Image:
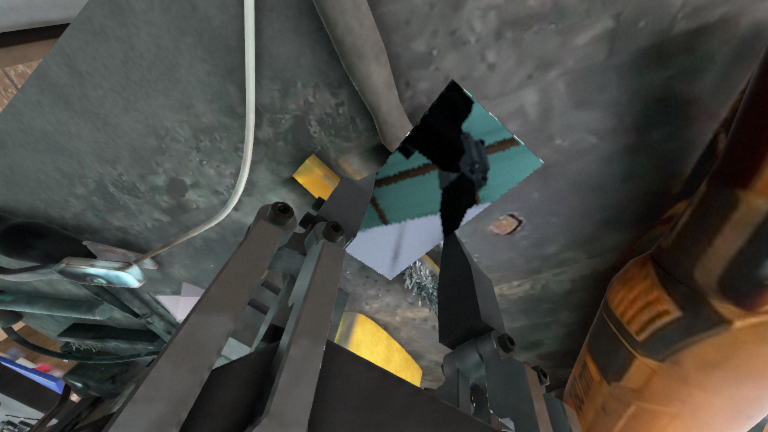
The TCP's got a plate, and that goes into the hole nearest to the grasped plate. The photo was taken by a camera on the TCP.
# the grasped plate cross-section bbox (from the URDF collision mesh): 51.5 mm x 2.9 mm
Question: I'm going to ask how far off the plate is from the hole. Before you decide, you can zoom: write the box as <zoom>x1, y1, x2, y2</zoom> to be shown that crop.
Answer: <zoom>160, 22, 570, 432</zoom>
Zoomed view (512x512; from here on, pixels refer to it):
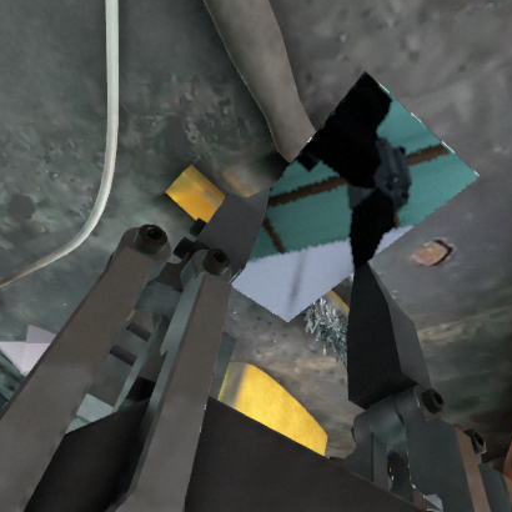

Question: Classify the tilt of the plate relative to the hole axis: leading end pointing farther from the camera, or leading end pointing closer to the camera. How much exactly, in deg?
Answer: 7° farther

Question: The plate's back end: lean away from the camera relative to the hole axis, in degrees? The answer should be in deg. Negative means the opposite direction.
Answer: -7

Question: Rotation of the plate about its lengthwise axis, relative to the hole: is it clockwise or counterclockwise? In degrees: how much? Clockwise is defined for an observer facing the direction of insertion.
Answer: 0°

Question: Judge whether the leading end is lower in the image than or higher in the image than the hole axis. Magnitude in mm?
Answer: 3 mm lower

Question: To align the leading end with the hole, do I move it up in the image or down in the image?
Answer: Up
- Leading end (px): (248, 295)
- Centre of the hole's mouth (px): (147, 369)
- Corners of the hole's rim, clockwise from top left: (115, 343), (183, 384), (178, 394), (108, 352)
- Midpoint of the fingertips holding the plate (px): (315, 228)
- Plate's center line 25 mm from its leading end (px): (276, 269)
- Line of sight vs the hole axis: 31°
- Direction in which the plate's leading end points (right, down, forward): [-0.57, 0.59, 0.57]
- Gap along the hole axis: 110 mm
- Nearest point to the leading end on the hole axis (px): (245, 290)
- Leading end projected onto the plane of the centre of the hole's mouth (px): (149, 373)
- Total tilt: 8°
